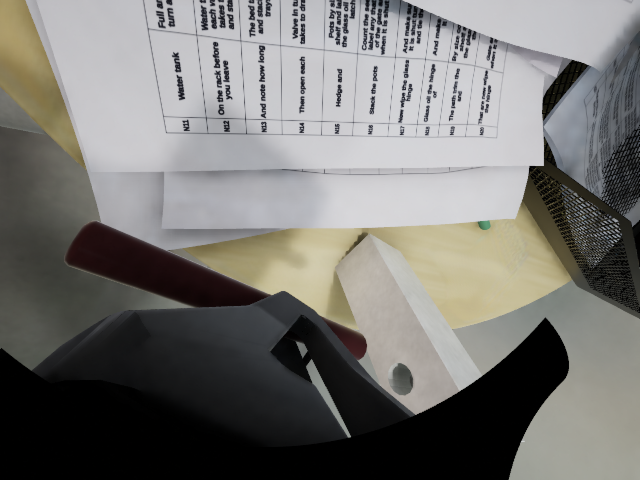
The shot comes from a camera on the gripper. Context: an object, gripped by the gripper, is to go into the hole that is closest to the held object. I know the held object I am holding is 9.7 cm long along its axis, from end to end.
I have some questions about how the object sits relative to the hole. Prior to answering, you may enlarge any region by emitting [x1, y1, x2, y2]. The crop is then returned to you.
[310, 300, 450, 440]
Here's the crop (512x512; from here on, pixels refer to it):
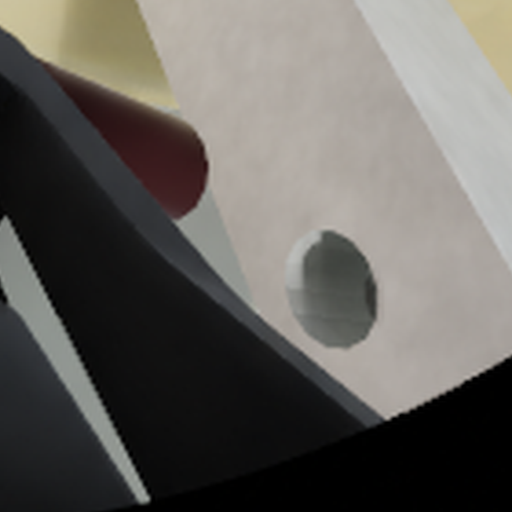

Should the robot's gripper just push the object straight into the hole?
Not yet. Tilt the object's rear end 5 deg toward the bottom of the picture, pivoting on its leading end. Shift the object 9.5 mm toward the bottom of the picture and 3.1 mm to the far side. Then slide it straight in.

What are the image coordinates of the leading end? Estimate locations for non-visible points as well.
(176, 170)

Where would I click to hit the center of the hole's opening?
(329, 287)

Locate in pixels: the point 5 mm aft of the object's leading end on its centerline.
(147, 159)

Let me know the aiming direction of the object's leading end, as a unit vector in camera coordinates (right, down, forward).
[0.70, 0.44, 0.56]

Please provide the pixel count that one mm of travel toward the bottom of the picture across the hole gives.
8.5

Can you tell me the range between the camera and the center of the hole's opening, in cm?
15.4 cm

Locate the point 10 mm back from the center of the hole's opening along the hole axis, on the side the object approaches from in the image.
(282, 280)

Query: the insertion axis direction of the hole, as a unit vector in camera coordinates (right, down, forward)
[0.74, 0.36, 0.57]

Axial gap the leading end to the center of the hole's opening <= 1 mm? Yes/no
no

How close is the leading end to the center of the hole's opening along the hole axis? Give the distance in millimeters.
35.1 mm

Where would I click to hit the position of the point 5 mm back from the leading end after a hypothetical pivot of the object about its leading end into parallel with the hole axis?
(145, 163)

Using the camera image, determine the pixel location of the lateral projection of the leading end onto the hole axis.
(143, 259)

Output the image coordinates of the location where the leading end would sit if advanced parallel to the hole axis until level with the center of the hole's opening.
(355, 212)
